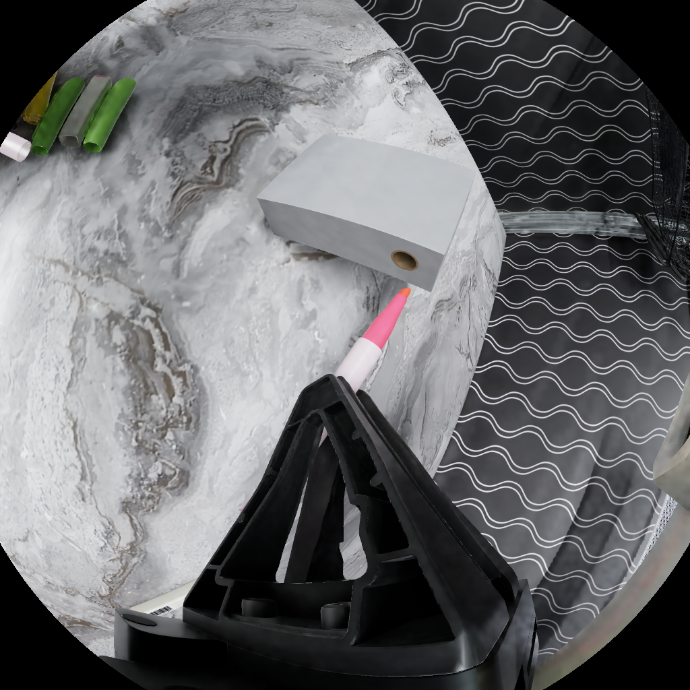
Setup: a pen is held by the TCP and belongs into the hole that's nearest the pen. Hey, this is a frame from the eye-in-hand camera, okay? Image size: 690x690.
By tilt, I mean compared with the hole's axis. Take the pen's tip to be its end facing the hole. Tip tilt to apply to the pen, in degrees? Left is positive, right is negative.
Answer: +6°
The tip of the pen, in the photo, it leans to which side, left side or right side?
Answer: right
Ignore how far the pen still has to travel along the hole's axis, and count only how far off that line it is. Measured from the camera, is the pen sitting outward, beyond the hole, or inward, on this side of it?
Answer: Inward
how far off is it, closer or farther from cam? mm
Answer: closer, 3 mm
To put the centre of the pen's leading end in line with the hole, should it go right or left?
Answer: Left
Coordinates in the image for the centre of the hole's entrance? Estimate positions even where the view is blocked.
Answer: x=404, y=260
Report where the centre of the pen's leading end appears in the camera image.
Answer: x=407, y=288
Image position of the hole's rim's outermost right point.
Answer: x=415, y=266
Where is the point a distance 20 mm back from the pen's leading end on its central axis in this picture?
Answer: x=380, y=329
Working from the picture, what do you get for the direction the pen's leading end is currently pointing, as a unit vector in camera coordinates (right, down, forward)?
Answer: [0.55, -0.80, 0.22]
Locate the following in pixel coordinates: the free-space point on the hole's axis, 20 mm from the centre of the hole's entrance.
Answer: x=385, y=298
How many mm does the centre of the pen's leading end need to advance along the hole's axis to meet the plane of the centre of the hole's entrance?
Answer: 13 mm
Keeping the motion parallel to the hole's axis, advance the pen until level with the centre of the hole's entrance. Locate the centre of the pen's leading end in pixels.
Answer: x=419, y=263
